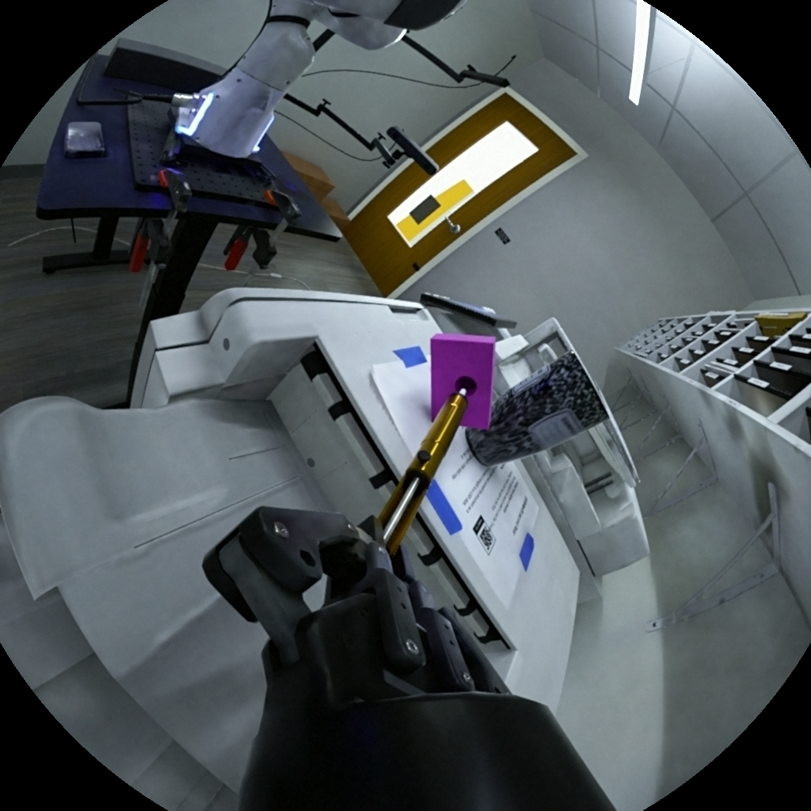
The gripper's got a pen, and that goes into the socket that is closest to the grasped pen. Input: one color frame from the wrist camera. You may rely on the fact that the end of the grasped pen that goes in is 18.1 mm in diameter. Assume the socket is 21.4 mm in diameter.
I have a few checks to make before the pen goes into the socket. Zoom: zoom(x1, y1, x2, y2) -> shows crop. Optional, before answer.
zoom(400, 340, 500, 440)
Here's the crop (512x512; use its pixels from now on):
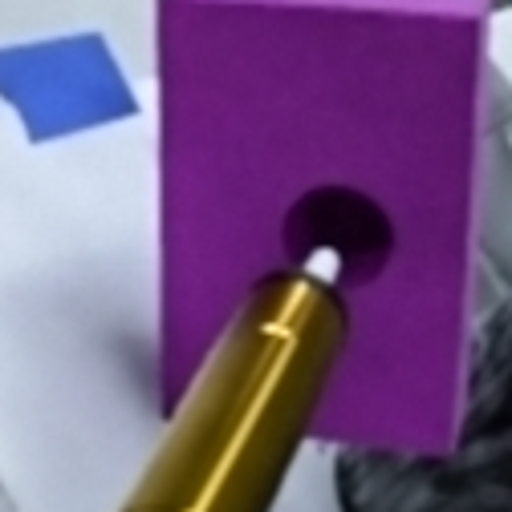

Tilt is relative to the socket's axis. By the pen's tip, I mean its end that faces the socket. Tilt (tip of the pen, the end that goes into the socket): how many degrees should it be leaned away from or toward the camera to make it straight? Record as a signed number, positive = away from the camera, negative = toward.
6°

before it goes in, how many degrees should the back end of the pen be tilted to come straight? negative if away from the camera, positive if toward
+6°

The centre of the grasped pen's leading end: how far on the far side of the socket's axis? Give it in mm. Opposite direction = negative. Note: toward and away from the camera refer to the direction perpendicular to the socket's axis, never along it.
0

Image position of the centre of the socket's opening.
(337, 238)

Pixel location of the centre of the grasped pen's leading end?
(325, 261)

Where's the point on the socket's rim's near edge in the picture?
(360, 191)

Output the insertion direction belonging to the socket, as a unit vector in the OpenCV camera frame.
[0.34, -0.41, 0.84]

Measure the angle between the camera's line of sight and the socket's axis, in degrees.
24

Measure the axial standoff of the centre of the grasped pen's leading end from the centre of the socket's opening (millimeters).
11

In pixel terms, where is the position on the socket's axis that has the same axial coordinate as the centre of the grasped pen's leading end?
(326, 261)

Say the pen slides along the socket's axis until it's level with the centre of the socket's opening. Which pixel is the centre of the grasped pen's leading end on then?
(336, 238)

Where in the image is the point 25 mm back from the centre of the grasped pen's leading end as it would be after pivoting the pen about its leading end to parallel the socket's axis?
(297, 316)
